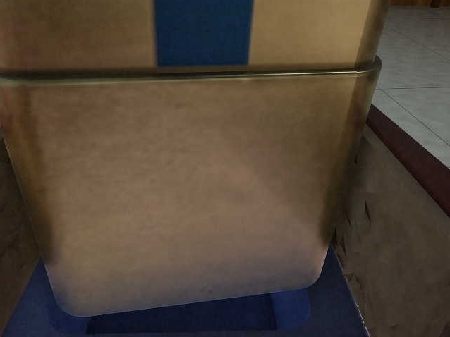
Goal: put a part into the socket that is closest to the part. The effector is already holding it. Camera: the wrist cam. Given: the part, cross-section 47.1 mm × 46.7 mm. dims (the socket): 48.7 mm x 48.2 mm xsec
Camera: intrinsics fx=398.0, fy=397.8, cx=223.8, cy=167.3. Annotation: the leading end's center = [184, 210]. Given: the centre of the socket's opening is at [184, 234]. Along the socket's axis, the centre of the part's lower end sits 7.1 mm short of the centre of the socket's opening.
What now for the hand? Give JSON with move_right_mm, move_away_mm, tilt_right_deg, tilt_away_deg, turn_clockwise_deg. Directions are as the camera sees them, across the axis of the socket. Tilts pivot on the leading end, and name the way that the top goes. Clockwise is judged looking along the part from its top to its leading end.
{"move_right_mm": 0.0, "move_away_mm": 0.0, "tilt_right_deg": 1, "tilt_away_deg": 1, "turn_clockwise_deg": 7}
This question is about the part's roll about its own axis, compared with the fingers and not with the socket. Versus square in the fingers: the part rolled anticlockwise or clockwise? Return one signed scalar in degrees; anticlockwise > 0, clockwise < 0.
8
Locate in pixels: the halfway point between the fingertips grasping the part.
[193, 158]
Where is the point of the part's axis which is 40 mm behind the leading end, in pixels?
[182, 18]
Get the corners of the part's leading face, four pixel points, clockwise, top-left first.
[80, 156], [262, 145], [330, 286], [50, 322]
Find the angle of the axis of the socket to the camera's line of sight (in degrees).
46 degrees
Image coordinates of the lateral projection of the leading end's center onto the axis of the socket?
[184, 210]
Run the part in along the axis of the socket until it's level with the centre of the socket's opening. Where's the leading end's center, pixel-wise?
[184, 234]
